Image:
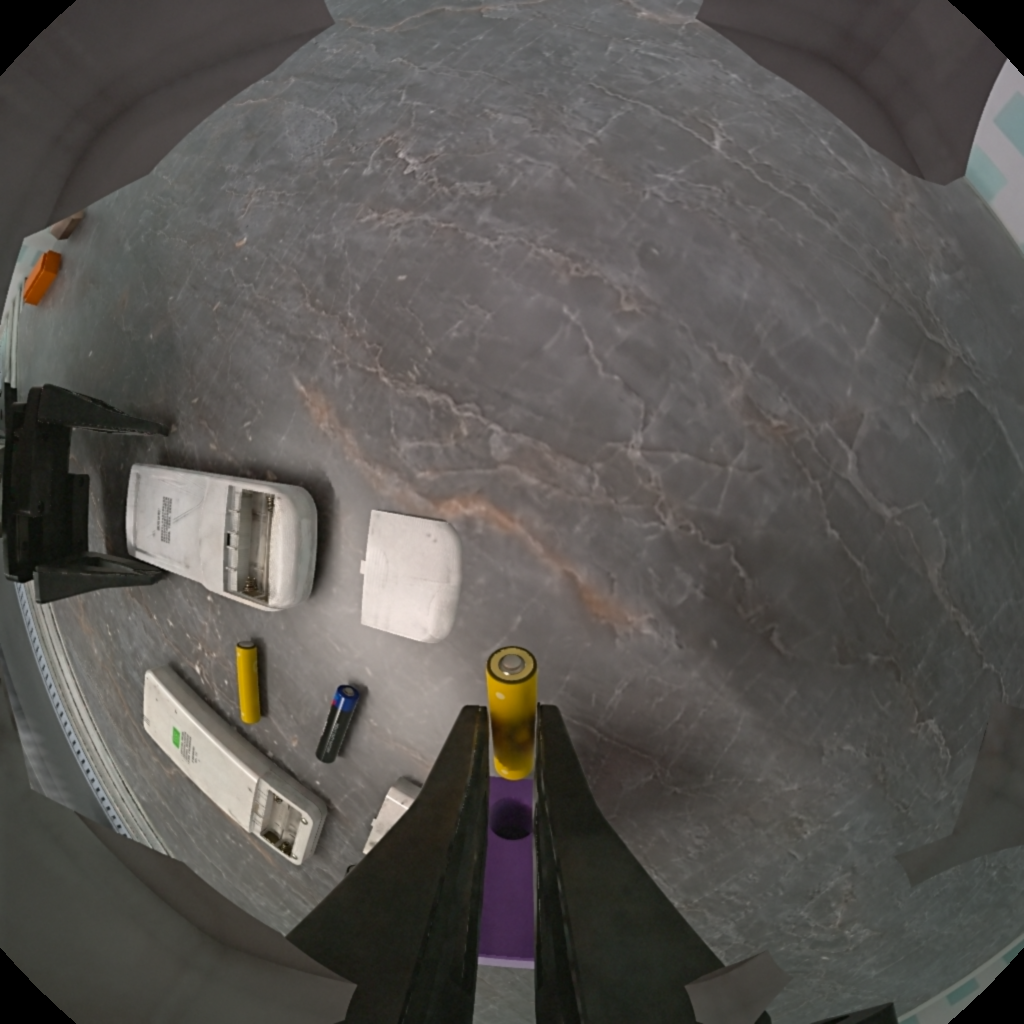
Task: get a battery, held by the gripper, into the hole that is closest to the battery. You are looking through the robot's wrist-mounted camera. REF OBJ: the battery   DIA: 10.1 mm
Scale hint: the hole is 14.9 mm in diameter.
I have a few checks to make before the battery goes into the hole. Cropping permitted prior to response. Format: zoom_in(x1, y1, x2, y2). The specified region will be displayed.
zoom_in(430, 690, 650, 910)
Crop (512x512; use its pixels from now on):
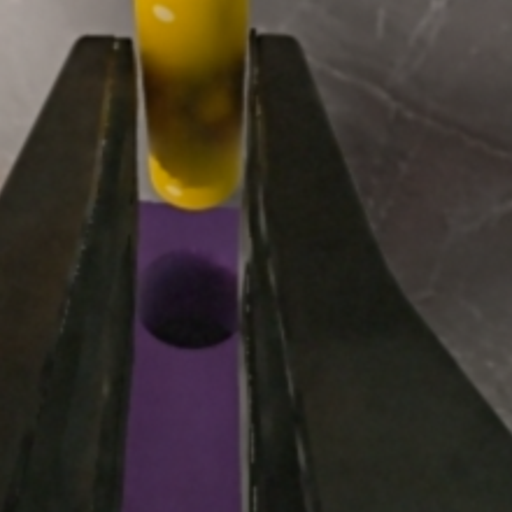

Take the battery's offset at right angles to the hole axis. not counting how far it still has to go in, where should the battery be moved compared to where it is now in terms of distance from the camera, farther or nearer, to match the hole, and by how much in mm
nearer, 5.2 mm

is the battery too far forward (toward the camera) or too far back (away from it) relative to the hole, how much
too far back, 5.2 mm
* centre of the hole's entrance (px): (192, 297)
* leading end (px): (196, 175)
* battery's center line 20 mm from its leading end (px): (193, 83)
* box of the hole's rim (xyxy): [133, 247, 251, 349]
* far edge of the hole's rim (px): (193, 247)
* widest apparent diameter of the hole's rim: 118 px
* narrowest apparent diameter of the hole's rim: 101 px
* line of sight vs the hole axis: 22°
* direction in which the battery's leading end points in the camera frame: [0.01, 0.86, 0.51]
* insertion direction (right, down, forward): [-0.01, 0.87, 0.50]
